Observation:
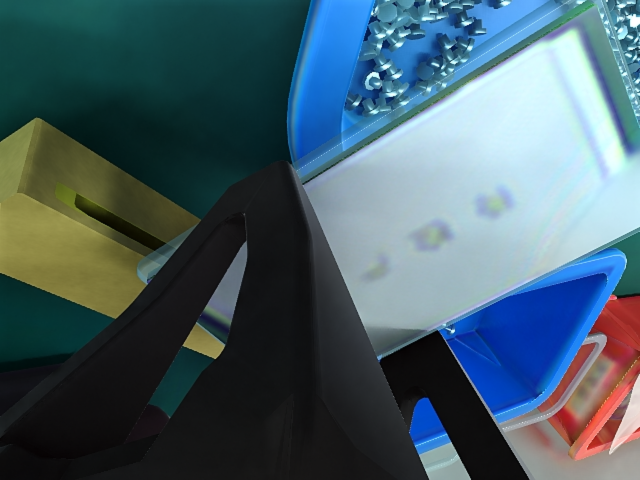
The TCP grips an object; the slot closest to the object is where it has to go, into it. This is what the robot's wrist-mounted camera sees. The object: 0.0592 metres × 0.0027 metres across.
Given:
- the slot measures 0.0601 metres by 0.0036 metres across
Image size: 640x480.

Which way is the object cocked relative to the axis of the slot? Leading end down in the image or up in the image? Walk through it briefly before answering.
Leading end at x=222, y=342
50 mm back along its center line: x=405, y=241
If it were straight, that would be at x=412, y=278
The difference has a component of 35.2 px up in the image
At about 4.86 px/mm, that's 35.2 / 4.86 = 7.2 mm
Its rear end leans asin(7.2 / 50) = 8° that way, so its leading end points down in the image
So: down
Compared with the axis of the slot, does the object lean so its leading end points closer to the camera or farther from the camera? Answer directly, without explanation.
closer
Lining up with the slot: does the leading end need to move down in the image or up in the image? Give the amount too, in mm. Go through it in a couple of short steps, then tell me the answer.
Leading end at x=222, y=342, slot at x=180, y=257
Gap along the axis ≈ 3.8 mm
Pushed straight in, it lands at x=210, y=346
Its miss has a component of 93.4 px down in the image
Scale that way ≈ 4.16 px/mm
Offset = 93.4 / 4.16 = 22.5 mm
So: 22.5 mm up
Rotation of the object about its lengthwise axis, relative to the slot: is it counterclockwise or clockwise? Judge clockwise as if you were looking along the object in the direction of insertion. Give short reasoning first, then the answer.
Across its leading end, its midline runs from x=132, y=270 to x=293, y=398
Matched to the slot, that would run from x=130, y=297 to x=289, y=375
So it's rolled about 14° clockwise
So: clockwise
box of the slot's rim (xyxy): [73, 193, 258, 306]
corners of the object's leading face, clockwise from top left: x=132, y=266, x=293, y=394, x=293, y=403, x=131, y=275
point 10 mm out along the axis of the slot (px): x=211, y=244
